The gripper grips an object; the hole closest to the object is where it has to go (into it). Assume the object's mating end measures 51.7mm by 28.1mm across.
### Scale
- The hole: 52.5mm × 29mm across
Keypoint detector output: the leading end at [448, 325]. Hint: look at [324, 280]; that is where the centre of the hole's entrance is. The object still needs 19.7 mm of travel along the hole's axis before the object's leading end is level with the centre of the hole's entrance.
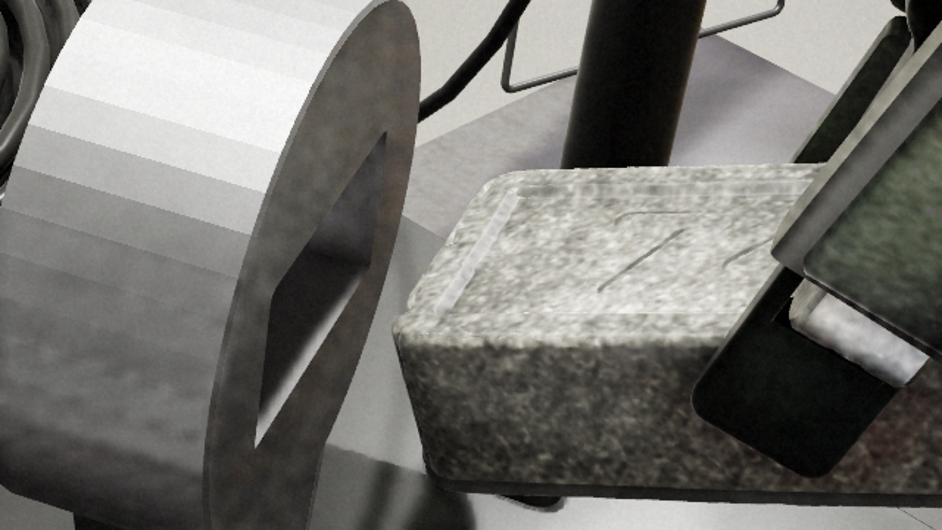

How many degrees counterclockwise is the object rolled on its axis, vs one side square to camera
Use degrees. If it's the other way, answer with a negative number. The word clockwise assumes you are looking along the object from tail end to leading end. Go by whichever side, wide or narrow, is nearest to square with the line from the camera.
34
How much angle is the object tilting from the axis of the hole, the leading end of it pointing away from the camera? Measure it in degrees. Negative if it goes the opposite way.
15
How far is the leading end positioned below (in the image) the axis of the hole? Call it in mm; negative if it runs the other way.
1.1
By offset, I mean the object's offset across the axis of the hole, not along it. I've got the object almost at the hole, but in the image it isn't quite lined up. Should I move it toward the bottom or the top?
top
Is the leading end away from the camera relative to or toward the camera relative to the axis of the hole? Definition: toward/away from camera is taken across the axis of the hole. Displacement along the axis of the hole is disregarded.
away
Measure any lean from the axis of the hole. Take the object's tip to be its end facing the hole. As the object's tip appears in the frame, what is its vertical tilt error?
Tip tilted down
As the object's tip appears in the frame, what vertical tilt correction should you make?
Tip tilted up
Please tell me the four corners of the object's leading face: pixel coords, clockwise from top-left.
[473, 181], [508, 320], [420, 479], [376, 331]
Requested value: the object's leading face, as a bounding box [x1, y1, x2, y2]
[376, 181, 508, 479]
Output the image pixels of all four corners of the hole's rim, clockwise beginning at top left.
[389, 124], [370, 267], [254, 450], [269, 297]
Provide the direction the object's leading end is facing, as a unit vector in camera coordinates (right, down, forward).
[-0.92, 0.02, 0.39]
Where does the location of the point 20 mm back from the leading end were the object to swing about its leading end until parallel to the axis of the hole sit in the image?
[568, 361]
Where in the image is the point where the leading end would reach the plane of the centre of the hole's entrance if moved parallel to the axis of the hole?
[332, 290]
